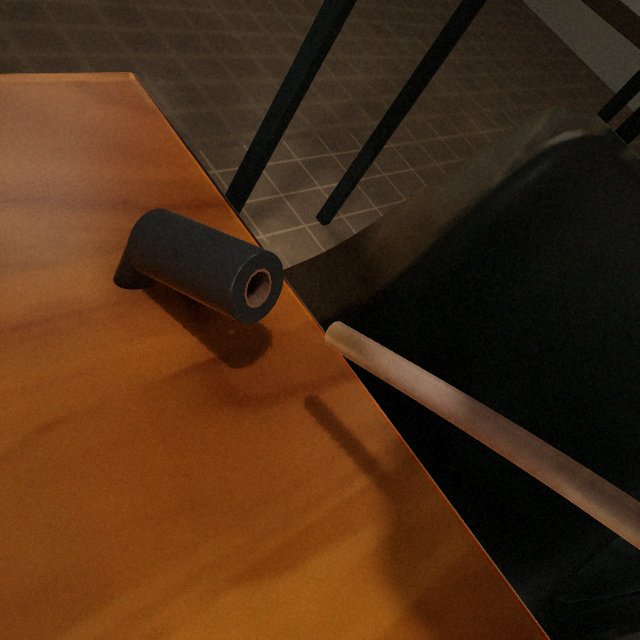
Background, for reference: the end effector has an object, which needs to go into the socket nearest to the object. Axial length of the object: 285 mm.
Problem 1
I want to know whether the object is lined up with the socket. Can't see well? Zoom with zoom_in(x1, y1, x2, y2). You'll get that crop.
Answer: zoom_in(190, 190, 420, 420)
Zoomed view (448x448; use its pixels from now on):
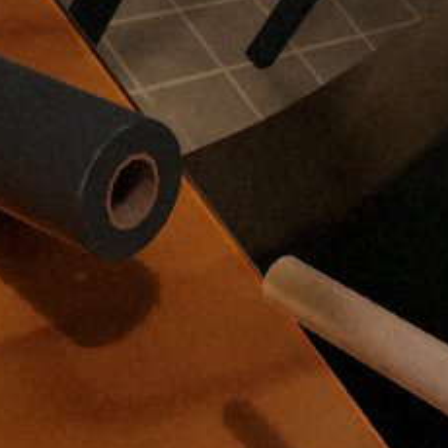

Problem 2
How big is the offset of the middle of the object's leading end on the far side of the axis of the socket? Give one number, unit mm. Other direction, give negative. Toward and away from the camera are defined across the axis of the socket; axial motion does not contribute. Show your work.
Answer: Leading end at (278, 279), socket at (133, 191)
Gap along the axis ≈ 30.9 mm
Pushed straight in, it lands at (142, 215)
Its miss has a component of 18.0 px further from the camera
Scale that way ≈ 3.48 px/mm
Offset = 18.0 / 3.48 = 5.2 mm
=> +5.2

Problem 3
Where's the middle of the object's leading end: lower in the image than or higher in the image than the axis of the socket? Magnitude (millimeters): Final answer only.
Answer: Lower, 3.1 mm

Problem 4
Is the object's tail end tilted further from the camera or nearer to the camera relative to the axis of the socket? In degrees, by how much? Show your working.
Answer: Leading end at (278, 279)
30 mm back along its center line: (418, 359)
If it were straight, that would be at (434, 352)
The difference has a component of 9.6 px nearer to the camera
At about 2.58 px/mm, that's 9.6 / 2.58 = 3.7 mm
Its tail end leans asin(3.7 / 30) = 7° that way, so its leading end points further from the camera
=> Nearer, 7 degrees
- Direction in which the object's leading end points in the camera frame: [-0.68, -0.38, 0.63]
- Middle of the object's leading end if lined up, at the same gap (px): (272, 255)
